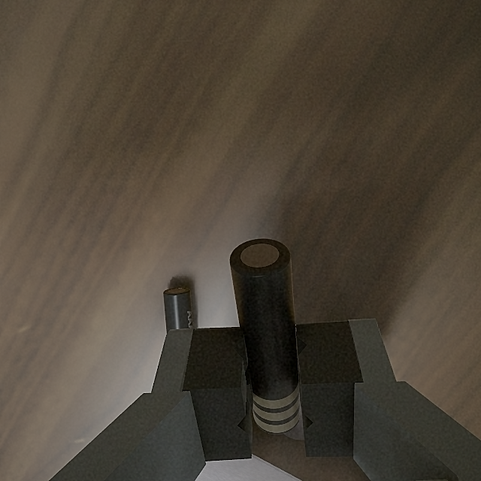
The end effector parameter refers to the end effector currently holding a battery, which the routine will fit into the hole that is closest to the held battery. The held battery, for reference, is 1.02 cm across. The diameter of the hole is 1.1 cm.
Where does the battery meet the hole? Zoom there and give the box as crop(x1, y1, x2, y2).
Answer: crop(150, 231, 400, 481)
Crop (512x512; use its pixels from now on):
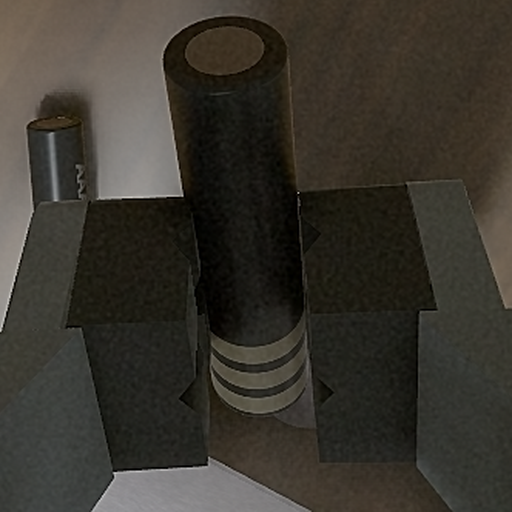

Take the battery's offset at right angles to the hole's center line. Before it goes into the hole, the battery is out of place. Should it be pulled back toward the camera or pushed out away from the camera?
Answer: Pushed out

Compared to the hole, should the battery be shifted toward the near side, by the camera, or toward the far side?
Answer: Toward the far side, 2.1 mm.

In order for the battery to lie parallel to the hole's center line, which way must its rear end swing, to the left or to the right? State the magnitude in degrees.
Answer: 1.1 degrees right

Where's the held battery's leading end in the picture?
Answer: [260, 381]

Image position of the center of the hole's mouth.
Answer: [307, 382]

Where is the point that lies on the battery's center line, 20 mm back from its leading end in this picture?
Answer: [247, 254]

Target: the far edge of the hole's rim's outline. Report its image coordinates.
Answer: [304, 340]

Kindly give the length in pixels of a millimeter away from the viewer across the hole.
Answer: 8.0

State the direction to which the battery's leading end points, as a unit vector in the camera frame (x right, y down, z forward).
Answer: [0.11, 0.81, 0.57]

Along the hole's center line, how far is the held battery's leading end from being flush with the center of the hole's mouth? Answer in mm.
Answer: 3.5 mm

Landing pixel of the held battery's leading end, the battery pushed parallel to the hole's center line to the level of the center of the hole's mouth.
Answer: [262, 400]
